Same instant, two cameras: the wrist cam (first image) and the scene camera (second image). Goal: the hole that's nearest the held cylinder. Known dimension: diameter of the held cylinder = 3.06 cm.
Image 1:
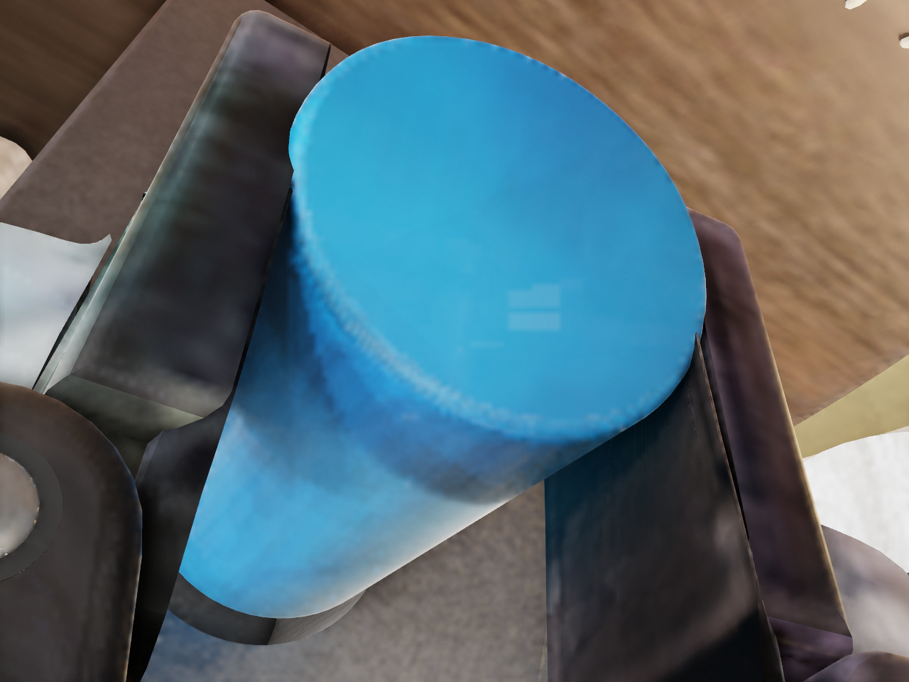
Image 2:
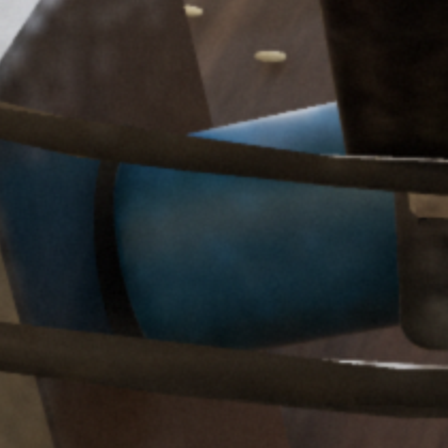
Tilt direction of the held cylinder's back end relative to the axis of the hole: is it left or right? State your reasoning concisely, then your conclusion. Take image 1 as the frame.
Leading end at [281, 486]
50 mm back along its center line: [462, 282]
If it were straight, that would be at [520, 255]
The difference has a component of 59.4 px left
At about 12.0 px/mm, that's 59.4 / 12.0 = 5.0 mm
Its back end leans asin(5.0 / 50) = 6° that way, so its leading end points right
Answer: left
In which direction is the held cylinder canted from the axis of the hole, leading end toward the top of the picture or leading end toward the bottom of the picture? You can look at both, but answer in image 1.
up
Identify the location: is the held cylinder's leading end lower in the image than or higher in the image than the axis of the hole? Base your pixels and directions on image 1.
higher
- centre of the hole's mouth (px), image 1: [261, 504]
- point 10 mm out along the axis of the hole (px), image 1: [294, 473]
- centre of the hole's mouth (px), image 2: [134, 242]
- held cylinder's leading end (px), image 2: [152, 257]
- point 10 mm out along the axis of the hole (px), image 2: [204, 238]
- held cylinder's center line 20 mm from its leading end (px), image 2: [292, 229]
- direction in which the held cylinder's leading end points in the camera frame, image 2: [-0.89, 0.22, 0.39]
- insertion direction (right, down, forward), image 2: [-0.90, 0.09, 0.42]
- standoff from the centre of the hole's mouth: 2.4 mm
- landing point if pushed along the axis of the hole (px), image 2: [136, 258]
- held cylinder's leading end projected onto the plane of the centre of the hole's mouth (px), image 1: [273, 493]
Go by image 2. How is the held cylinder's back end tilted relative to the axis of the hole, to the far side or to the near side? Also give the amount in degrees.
1 degree to the far side
